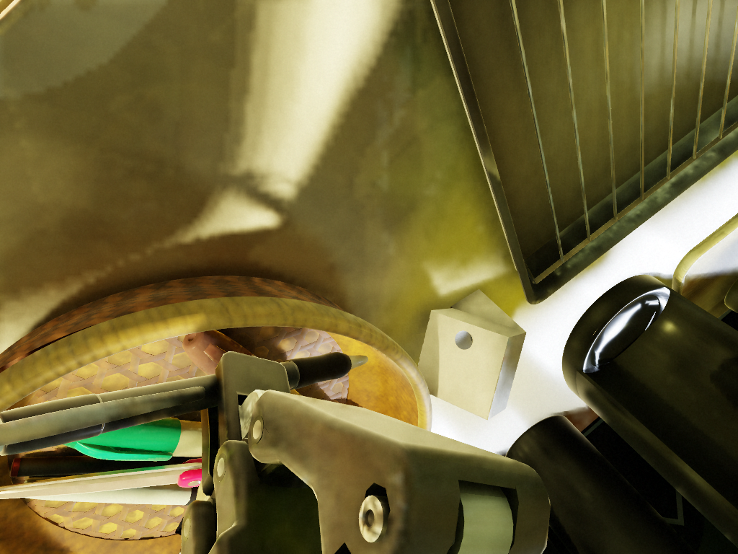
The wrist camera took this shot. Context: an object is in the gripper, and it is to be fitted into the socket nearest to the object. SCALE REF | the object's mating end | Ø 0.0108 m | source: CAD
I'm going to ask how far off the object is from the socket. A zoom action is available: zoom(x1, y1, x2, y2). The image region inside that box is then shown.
zoom(280, 190, 550, 460)
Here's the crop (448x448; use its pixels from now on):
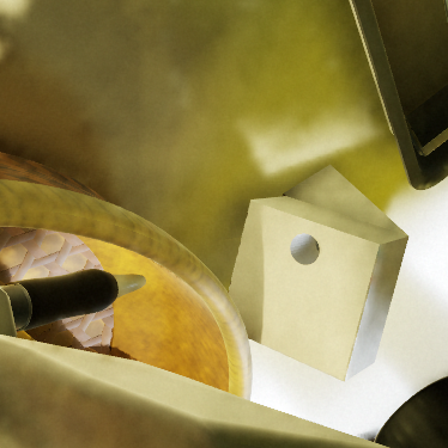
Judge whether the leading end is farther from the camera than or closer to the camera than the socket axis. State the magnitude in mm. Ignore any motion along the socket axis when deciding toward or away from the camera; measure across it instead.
farther, 6.0 mm
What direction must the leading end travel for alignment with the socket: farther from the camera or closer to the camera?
closer
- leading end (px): (142, 280)
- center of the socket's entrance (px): (304, 249)
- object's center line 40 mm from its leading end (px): (39, 301)
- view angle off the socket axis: 24°
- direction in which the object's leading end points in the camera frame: [0.58, 0.02, 0.81]
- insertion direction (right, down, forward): [0.57, 0.01, 0.82]
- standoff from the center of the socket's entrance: 93.0 mm
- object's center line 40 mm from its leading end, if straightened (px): (40, 303)
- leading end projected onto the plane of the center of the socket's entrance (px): (288, 247)
